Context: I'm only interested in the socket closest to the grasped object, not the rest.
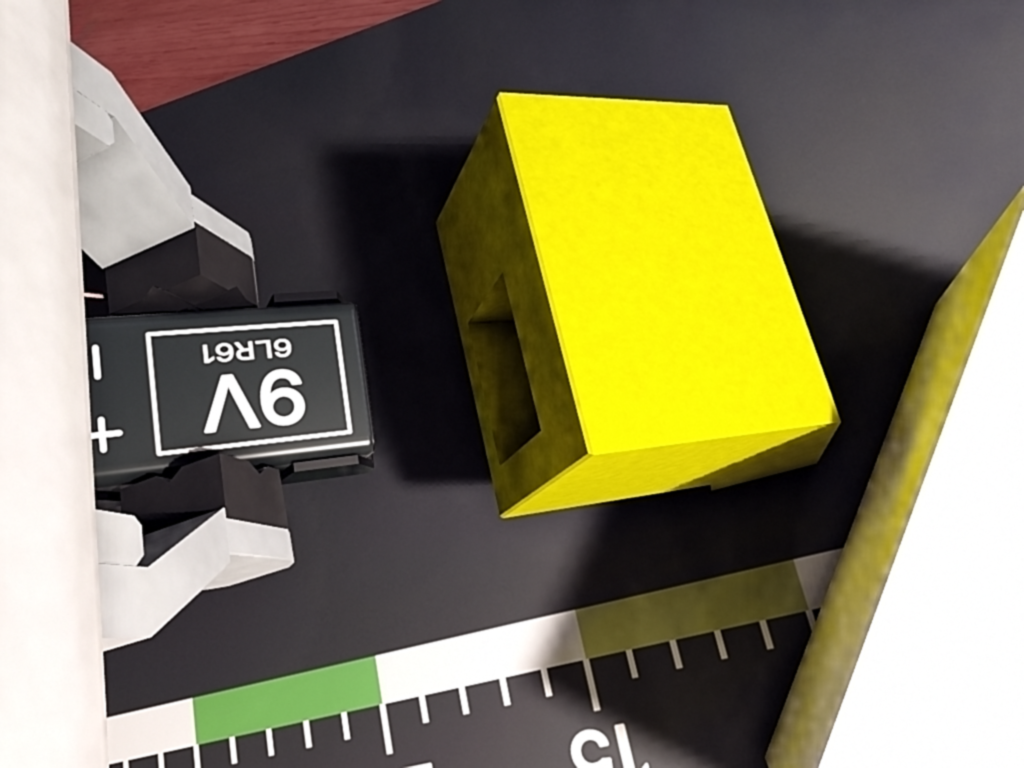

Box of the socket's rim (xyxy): [467, 272, 541, 466]
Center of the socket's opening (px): (501, 371)
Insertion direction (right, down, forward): [0.91, -0.08, 0.39]

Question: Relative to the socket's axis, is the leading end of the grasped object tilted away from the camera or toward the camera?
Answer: Toward

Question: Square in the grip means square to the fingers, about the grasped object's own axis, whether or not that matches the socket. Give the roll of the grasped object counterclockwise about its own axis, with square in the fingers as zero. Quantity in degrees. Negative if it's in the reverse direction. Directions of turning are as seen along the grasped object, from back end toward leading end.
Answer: -11
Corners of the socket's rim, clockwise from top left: (502, 272), (541, 430), (499, 466), (467, 322)
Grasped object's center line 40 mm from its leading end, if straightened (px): (112, 407)
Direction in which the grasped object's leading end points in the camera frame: [0.93, -0.09, 0.35]

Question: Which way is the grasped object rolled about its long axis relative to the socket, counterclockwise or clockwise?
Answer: Clockwise

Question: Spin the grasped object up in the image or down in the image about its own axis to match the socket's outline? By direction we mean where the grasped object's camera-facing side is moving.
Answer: Up
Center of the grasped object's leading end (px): (365, 385)

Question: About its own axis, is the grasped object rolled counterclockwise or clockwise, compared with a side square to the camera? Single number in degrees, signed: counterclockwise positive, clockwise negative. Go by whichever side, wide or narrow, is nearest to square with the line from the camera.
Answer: 11
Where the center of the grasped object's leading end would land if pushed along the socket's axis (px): (502, 374)
